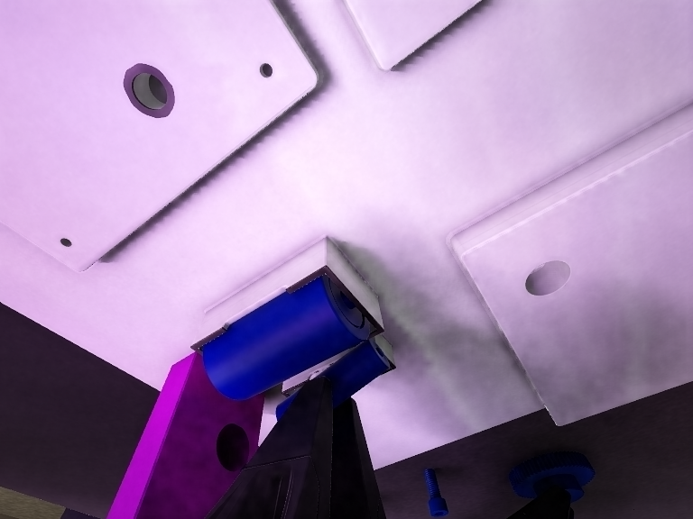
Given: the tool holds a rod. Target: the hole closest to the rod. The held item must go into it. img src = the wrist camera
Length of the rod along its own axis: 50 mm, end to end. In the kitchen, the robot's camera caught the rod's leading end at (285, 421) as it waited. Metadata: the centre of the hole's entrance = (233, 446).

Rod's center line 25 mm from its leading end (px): (332, 386)
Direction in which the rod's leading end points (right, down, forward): [-0.78, 0.61, 0.09]
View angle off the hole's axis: 45°
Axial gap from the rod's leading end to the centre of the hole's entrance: 30.3 mm
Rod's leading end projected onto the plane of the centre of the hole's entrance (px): (233, 445)
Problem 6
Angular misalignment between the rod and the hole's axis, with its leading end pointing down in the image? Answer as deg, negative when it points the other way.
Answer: 11
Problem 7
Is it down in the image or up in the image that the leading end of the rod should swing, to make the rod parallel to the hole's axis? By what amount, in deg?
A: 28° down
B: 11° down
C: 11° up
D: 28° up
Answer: C
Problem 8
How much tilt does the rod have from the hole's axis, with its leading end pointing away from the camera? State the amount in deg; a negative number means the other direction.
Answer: -8
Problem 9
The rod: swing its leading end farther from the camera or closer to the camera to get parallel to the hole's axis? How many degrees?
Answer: 8° farther
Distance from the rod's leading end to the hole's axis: 0.6 mm
